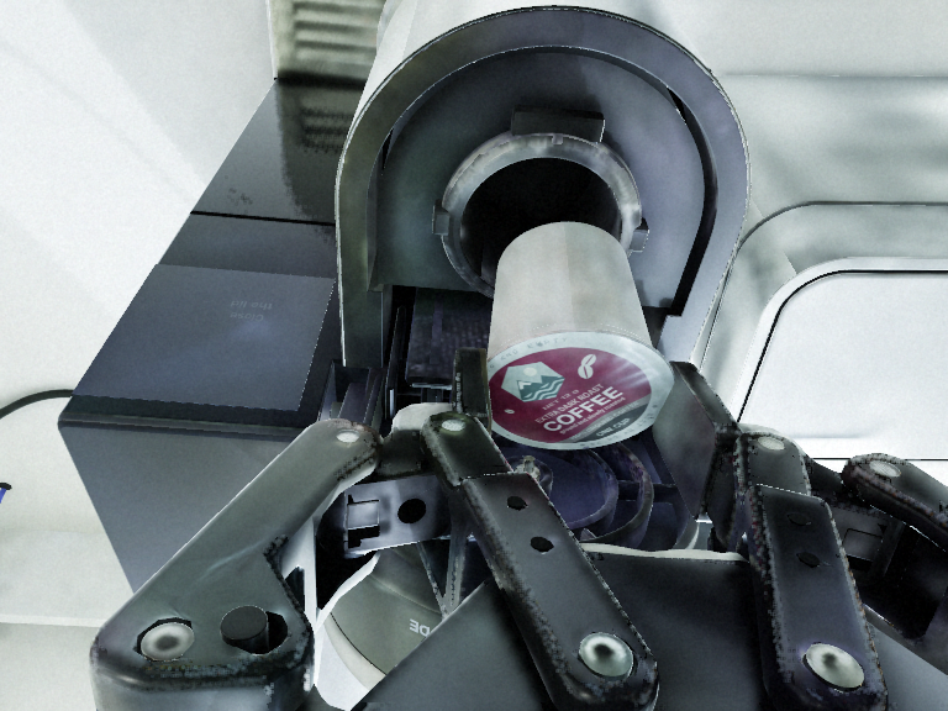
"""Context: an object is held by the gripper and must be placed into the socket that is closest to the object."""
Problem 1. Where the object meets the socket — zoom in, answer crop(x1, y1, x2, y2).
crop(370, 20, 760, 410)
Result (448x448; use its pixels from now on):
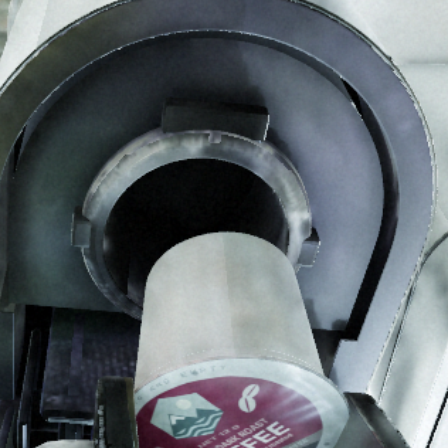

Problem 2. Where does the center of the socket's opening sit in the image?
(195, 245)

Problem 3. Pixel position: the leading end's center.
(219, 288)

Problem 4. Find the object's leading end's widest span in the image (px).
150

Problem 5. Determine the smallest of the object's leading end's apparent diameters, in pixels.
107

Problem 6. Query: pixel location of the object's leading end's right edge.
(295, 279)

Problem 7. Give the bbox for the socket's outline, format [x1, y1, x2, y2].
[104, 159, 289, 319]

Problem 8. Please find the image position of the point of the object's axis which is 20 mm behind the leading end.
(224, 347)

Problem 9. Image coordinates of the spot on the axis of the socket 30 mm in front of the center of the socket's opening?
(203, 317)

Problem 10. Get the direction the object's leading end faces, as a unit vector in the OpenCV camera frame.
[0.03, -0.78, 0.63]

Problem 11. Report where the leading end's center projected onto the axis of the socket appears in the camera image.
(197, 258)

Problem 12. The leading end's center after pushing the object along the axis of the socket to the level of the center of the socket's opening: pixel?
(217, 275)

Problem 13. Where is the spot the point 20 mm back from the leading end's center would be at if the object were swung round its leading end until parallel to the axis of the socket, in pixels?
(227, 337)

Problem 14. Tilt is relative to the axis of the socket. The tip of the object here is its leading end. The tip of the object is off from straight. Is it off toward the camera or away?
toward

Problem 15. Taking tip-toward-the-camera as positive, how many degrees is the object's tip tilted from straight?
9 degrees

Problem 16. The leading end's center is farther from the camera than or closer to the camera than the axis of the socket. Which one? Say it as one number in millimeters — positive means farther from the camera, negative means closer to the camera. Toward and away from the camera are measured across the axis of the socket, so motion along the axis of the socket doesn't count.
10

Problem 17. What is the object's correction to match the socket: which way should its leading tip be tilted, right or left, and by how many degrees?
Left, 2 degrees
